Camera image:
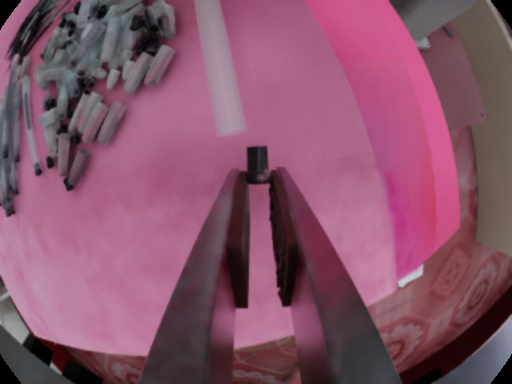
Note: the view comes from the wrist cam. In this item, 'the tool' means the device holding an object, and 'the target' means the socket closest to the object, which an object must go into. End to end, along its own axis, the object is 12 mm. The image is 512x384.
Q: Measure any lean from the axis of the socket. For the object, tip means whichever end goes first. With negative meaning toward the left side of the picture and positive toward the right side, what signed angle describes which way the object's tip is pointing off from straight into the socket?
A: +8.8°
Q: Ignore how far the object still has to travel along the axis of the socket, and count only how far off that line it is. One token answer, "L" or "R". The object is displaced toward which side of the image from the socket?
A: R
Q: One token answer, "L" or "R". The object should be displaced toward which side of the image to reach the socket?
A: L
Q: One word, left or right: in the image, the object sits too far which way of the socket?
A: right
